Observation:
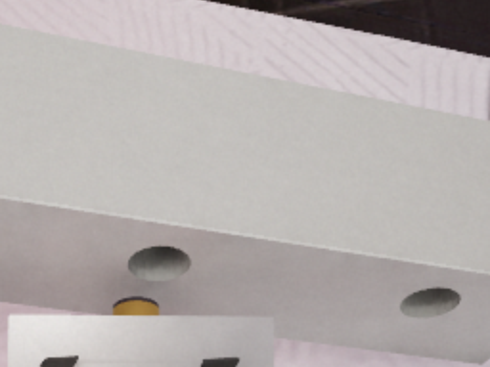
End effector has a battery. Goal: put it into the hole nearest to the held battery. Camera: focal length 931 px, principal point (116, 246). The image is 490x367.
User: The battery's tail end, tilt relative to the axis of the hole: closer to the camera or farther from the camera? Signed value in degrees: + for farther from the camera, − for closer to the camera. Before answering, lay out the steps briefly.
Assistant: Leading end at (135, 306)
10 mm back along its center line: (136, 347)
If it were straight, that would be at (137, 346)
The difference has a component of 1.0 px farther from the camera
At about 2.23 px/mm, that's 1.0 / 2.23 = 0.4 mm
Its tail end leans asin(0.4 / 10) = 2° that way, so its leading end points closer to the camera
Answer: 2

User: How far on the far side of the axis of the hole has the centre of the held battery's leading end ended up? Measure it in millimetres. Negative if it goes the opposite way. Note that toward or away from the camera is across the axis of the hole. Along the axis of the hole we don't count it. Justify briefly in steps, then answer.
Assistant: Leading end at (135, 306), hole at (159, 263)
Gap along the axis ≈ 4.8 mm
Pushed straight in, it lands at (135, 288)
Its miss has a component of 23.5 px farther from the camera
Scale that way ≈ 2.47 px/mm
Offset = 23.5 / 2.47 = 9.5 mm
Answer: 9.5
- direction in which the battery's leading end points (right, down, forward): [0.00, -0.85, 0.53]
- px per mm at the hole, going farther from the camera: 2.6
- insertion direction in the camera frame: [-0.01, -0.82, 0.57]
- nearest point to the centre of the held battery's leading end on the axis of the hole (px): (160, 282)
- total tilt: 3°
